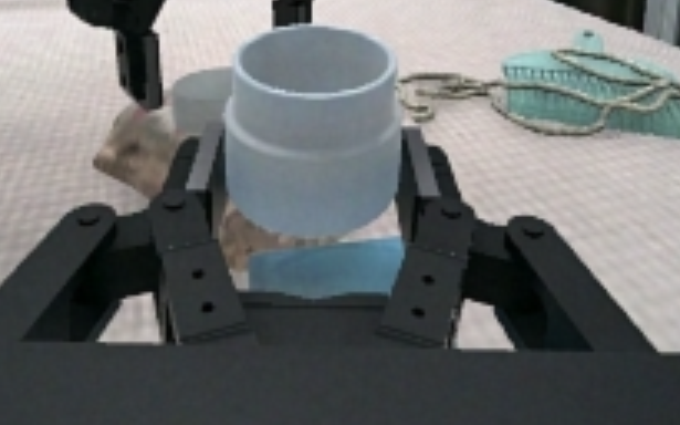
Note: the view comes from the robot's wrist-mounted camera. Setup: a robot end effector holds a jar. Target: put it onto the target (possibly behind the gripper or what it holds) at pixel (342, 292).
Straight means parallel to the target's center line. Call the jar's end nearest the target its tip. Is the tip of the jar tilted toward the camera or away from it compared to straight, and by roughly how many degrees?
Away from the camera, 7.8°
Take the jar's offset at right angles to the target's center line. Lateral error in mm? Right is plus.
-8.3 mm
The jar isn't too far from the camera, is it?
Yes, it is.
